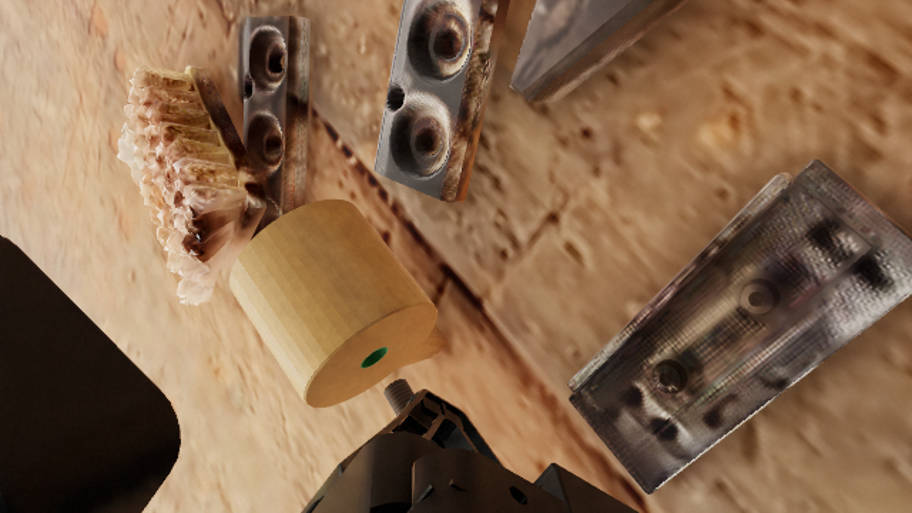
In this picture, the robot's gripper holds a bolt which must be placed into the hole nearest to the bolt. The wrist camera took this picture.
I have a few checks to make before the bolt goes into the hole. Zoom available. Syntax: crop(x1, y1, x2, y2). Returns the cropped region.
crop(310, 280, 460, 430)
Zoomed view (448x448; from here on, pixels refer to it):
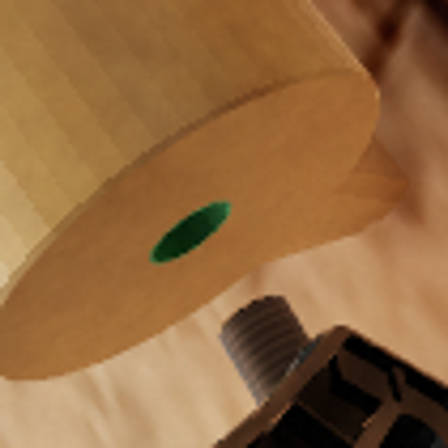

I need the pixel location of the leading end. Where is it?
(249, 313)

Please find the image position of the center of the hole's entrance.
(191, 232)

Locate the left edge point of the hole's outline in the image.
(153, 260)

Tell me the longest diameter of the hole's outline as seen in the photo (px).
91 px

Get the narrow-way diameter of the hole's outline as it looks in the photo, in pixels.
29 px

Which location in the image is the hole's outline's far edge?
(199, 244)

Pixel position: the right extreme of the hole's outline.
(228, 205)

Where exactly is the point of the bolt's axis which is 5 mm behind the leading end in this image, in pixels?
(277, 360)

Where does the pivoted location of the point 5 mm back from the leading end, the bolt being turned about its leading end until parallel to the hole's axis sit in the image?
(281, 357)

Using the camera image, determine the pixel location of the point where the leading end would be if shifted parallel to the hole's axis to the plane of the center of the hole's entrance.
(197, 242)

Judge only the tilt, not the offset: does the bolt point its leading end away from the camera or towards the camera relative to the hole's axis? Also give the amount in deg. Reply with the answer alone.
0°

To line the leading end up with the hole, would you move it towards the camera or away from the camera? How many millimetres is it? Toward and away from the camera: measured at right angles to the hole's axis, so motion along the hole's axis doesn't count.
towards, 3.4 mm
